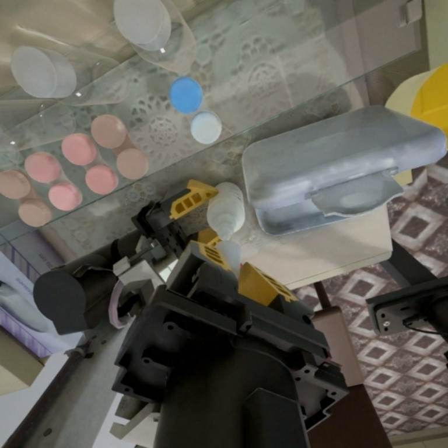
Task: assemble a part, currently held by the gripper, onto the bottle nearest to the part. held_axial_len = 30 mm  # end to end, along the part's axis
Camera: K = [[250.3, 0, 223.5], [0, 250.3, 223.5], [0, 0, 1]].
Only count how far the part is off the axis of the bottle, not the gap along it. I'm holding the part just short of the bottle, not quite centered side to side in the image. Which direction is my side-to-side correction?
Leftward.
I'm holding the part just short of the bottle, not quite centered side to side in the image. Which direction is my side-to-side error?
Rightward.
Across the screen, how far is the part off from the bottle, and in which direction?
3 mm to the right
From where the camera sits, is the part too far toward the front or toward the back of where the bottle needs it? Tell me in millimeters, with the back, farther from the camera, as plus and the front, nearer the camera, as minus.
-5 mm
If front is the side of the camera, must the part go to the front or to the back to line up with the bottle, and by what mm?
To the back, 5 mm.
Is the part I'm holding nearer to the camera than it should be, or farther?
It's nearer than it should be.
